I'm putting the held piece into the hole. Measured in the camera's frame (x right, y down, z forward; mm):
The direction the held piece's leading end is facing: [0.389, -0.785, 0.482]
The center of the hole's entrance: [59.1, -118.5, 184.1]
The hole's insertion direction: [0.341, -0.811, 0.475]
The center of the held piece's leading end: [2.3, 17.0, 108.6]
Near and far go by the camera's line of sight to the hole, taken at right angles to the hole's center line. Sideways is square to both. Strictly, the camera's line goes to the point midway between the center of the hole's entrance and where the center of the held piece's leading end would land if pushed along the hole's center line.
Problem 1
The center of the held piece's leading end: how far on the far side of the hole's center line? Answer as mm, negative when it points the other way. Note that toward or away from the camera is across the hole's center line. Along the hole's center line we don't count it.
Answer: 3

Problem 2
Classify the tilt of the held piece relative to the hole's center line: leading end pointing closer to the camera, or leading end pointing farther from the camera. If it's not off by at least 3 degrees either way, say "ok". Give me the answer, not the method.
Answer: ok

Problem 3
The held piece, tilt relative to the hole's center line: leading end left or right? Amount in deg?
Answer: right, 3 degrees
